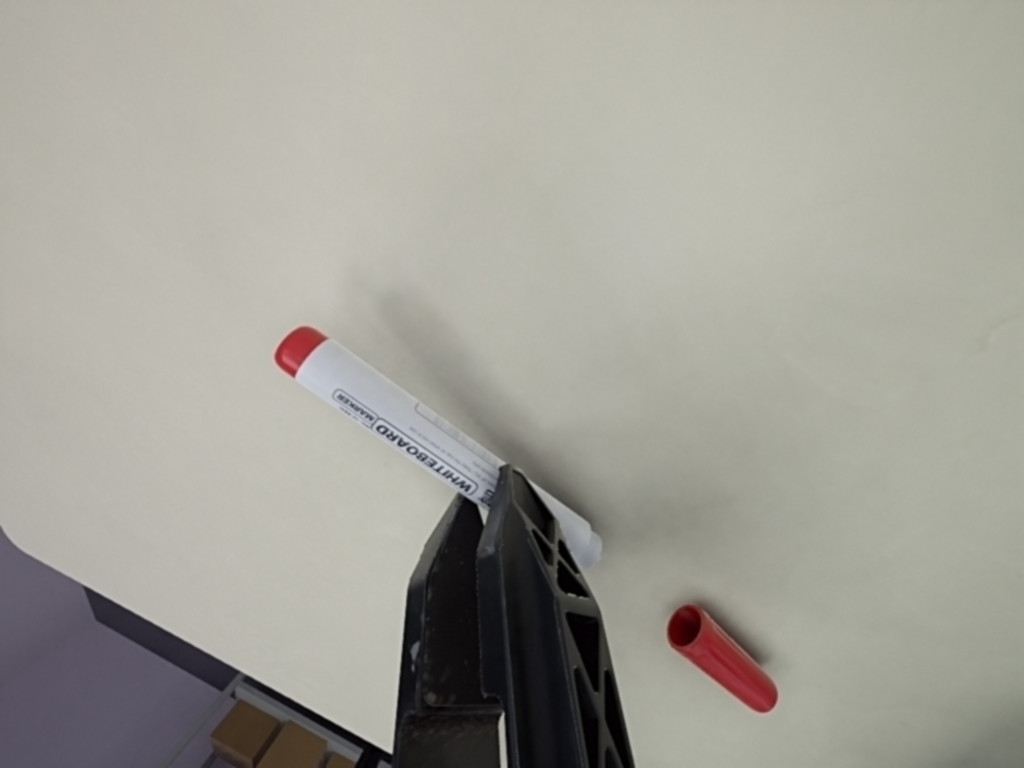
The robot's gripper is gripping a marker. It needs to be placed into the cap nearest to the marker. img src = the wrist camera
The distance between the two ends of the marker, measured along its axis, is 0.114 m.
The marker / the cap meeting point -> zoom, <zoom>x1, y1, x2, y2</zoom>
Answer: <zoom>490, 440, 700, 650</zoom>
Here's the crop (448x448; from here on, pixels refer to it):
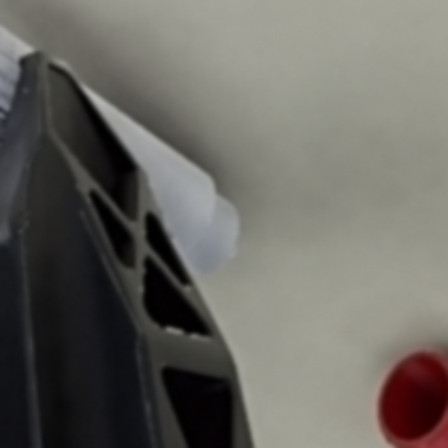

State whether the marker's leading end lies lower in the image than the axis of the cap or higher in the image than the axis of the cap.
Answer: lower

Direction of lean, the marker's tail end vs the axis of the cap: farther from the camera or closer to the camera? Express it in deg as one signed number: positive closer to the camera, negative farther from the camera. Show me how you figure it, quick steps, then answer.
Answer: Leading end at (233, 253)
10 mm back along its center line: (184, 219)
If it were straight, that would be at (184, 210)
The difference has a component of 4.0 px closer to the camera
At about 2.84 px/mm, that's 4.0 / 2.84 = 1.4 mm
Its tail end leans asin(1.4 / 10) = 8° that way, so its leading end points farther from the camera
=> 8

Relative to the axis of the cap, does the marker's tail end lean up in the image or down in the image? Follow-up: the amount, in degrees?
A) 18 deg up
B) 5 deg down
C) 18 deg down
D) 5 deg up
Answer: B

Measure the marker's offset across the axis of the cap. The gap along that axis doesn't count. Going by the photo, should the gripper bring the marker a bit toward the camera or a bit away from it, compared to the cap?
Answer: A bit toward the camera, 2.9 mm.

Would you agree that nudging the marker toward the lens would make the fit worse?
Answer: No
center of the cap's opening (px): (415, 397)
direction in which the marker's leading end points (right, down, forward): [0.77, 0.60, 0.20]
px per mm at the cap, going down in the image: 6.7
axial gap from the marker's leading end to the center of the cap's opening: 34.8 mm
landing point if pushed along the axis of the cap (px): (398, 397)
